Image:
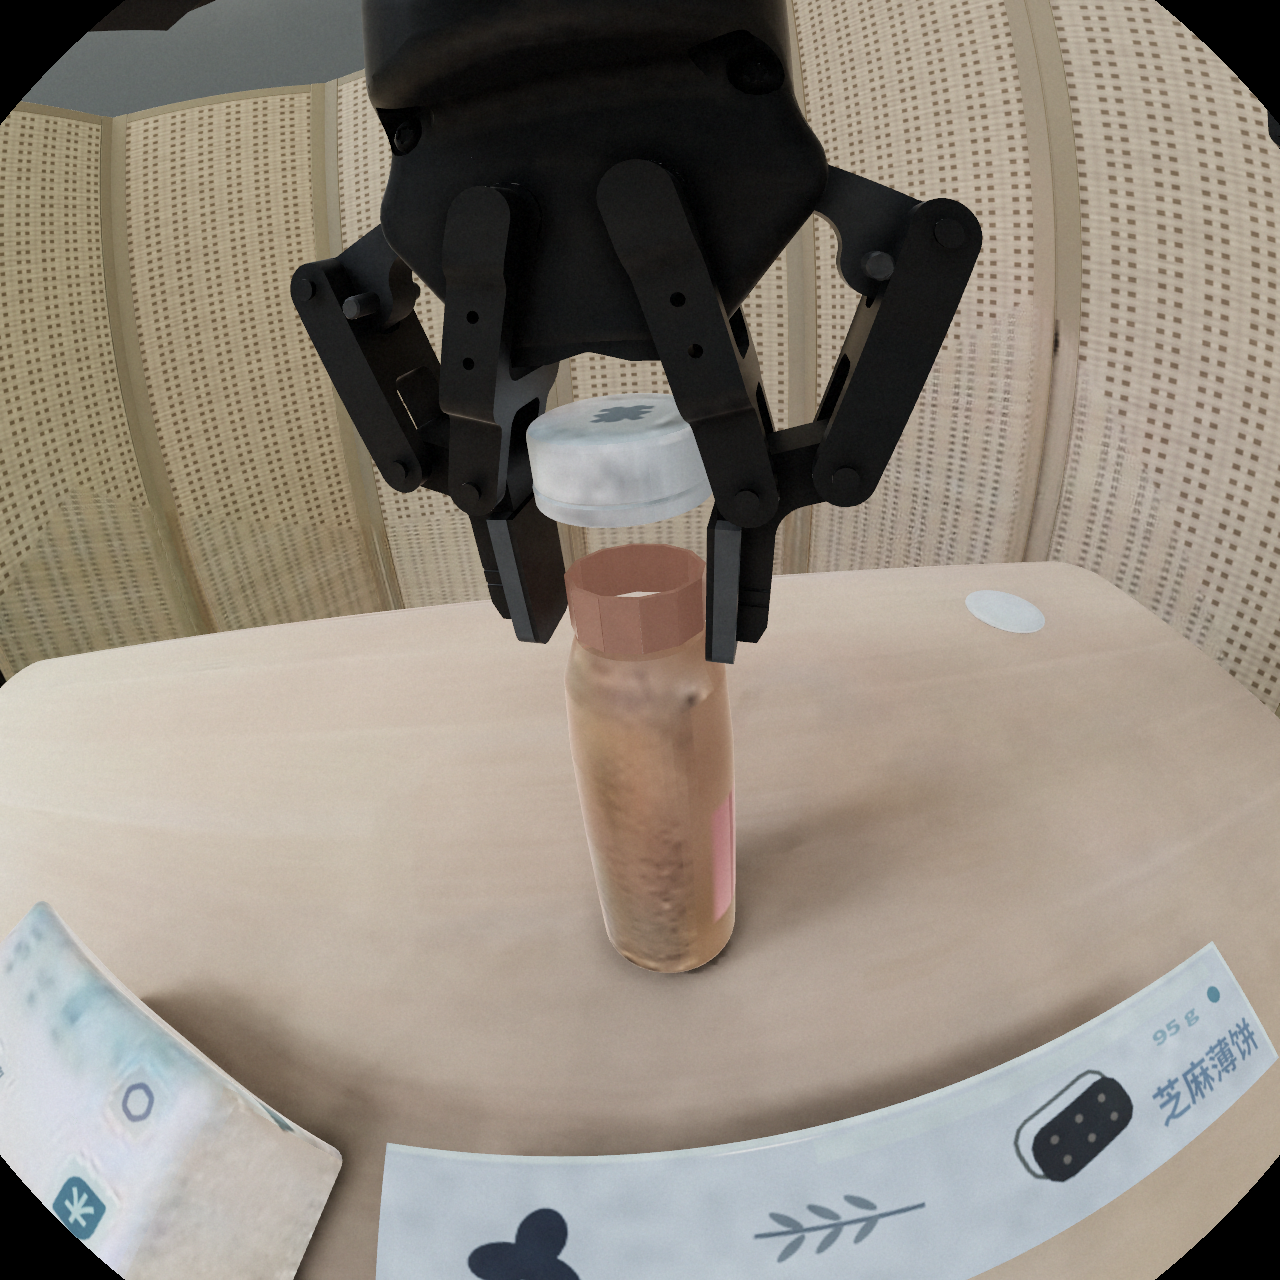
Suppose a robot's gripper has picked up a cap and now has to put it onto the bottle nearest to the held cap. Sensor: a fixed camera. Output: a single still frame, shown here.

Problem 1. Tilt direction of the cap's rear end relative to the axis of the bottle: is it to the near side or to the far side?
near side

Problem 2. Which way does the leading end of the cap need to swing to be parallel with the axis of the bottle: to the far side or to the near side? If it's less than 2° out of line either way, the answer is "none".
near side

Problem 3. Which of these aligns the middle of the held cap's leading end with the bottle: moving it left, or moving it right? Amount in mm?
1.0 mm right

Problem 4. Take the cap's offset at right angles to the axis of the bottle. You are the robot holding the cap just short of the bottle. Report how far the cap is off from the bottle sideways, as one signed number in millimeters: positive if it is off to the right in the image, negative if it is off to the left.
-1.0 mm

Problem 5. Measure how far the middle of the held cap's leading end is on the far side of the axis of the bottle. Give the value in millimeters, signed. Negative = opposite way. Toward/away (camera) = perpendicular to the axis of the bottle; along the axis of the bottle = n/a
-3.0

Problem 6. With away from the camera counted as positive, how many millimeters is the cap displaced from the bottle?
-3.0 mm

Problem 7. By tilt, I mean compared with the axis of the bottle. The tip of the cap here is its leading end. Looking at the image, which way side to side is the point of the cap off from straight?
Right

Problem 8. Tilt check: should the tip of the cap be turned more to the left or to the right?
left

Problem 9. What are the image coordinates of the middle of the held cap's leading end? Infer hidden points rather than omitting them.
(624, 487)

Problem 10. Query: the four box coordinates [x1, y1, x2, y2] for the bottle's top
[564, 542, 705, 599]

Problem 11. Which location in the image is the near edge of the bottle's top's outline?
(637, 599)

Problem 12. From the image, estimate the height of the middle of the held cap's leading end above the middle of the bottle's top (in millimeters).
21.5

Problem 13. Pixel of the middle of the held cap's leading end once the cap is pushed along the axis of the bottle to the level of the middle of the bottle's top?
(631, 573)
